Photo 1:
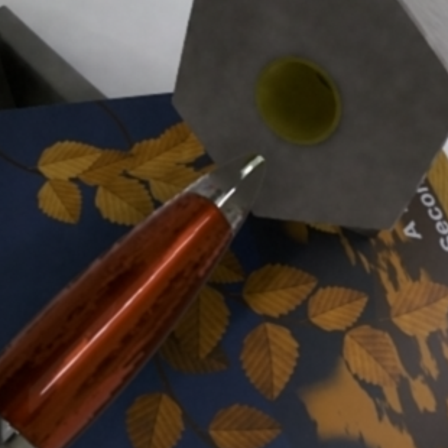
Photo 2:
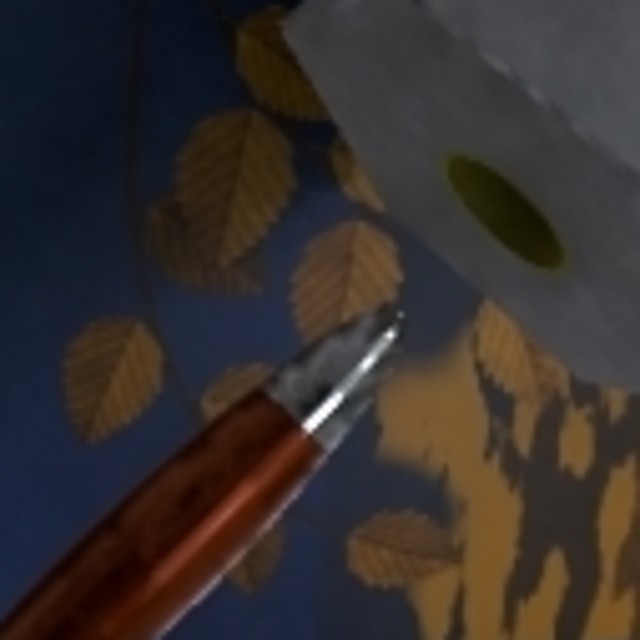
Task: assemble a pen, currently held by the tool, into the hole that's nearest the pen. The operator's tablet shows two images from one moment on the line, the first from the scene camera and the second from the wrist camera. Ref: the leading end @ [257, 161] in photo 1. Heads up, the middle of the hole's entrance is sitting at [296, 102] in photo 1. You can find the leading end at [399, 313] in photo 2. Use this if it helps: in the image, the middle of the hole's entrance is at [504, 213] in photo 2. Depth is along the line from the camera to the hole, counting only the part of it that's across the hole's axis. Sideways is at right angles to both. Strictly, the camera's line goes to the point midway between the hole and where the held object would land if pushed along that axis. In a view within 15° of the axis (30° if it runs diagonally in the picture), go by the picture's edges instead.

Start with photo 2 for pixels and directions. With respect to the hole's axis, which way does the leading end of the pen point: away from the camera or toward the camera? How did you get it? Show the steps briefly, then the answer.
If it were straight, the pen would be seen about 76° from end-on
It's seen about 84° from end-on
Its back end leans 84 - 76 = 8° away from the camera, so its leading end points toward the camera
Answer: toward
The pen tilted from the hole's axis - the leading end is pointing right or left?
right
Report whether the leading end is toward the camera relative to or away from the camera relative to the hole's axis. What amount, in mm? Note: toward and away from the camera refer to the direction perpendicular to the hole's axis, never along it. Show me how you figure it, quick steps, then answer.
Photo 2: leading end at [399, 313], hole at [504, 213]
Photo 1: leading end at [257, 161], hole at [296, 102]
Let g be the gap along the axis, d the offset away from photo 2's camera, and s the offset to the right in photo 2
s ≈ -0.8 mm
In photo 2 it looks 14.7 mm out along the axis: 0.94 g + 0.33 d = 14.7
In photo 1 it looks 3.4 mm across the axis (down is positive): 0.72 d + 0.69 s = 3.4
Solving: g = 13.7 mm, d = 5.5 mm
Answer: 5.5 mm away
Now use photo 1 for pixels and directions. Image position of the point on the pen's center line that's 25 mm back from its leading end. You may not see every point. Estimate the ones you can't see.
[160, 265]
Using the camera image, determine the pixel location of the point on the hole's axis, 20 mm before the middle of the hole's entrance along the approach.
[238, 149]
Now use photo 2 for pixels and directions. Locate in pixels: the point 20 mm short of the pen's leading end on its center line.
[259, 451]
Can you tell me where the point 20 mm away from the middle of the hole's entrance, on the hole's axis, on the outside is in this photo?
[371, 356]
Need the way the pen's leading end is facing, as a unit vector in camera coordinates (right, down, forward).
[0.70, -0.70, -0.14]
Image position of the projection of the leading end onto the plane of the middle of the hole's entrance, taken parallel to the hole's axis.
[486, 220]
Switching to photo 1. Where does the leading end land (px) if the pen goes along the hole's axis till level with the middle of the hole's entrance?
[292, 128]
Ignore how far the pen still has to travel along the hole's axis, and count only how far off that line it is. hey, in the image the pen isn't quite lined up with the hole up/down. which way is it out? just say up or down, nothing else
down
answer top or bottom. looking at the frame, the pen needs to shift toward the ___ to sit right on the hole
top
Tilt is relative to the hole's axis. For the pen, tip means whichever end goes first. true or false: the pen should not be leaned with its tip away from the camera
false
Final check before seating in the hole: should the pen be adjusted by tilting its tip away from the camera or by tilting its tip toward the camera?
It should be adjusted by tilting its tip 7° away from the camera.
